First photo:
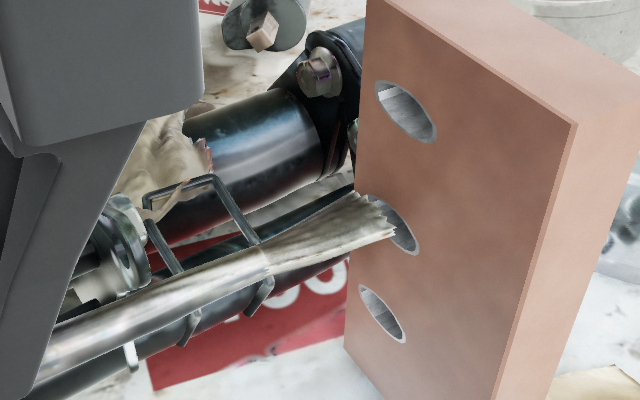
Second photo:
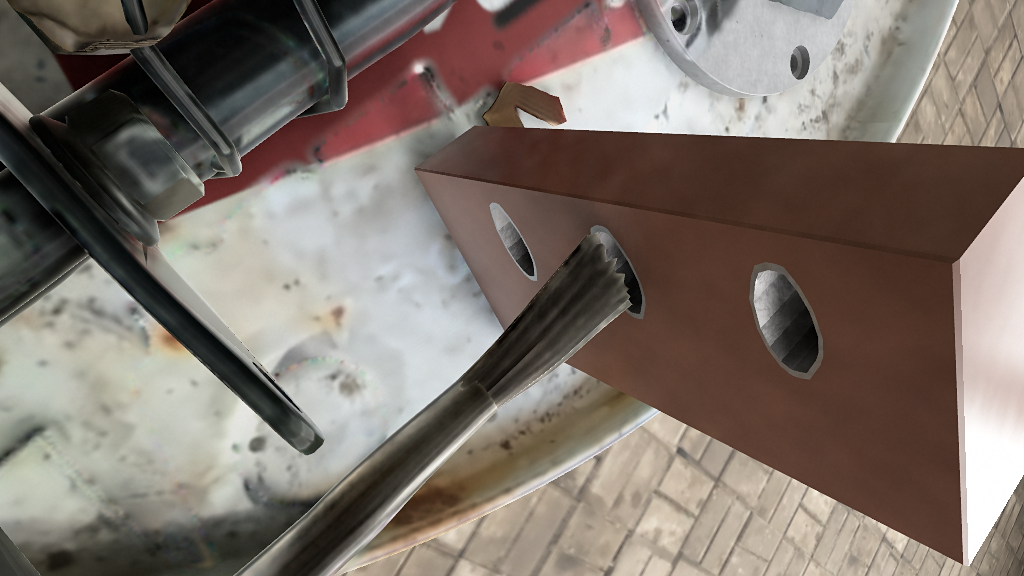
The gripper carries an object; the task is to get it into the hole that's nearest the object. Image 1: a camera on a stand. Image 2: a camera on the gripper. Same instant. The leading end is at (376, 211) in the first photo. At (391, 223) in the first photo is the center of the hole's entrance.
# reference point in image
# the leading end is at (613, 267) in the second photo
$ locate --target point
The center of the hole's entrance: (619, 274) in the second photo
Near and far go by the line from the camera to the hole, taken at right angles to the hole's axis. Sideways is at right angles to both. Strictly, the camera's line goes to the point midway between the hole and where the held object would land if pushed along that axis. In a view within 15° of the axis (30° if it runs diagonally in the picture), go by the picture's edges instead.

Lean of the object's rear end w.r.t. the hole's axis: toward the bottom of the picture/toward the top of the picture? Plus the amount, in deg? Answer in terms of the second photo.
up, 1°

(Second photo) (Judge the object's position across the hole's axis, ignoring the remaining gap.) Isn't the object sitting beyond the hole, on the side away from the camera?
No

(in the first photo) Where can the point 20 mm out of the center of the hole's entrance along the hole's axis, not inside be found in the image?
(318, 254)

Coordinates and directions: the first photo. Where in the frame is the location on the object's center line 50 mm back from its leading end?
(177, 294)

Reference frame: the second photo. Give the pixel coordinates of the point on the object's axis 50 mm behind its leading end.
(375, 477)

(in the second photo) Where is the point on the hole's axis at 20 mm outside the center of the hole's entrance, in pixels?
(539, 348)

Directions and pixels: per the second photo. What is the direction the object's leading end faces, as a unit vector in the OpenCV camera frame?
[0.72, -0.60, 0.34]

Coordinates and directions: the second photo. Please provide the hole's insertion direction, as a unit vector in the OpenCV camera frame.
[0.71, -0.61, 0.35]

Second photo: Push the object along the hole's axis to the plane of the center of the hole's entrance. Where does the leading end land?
(620, 260)

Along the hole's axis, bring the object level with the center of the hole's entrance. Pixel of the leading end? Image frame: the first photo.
(383, 208)
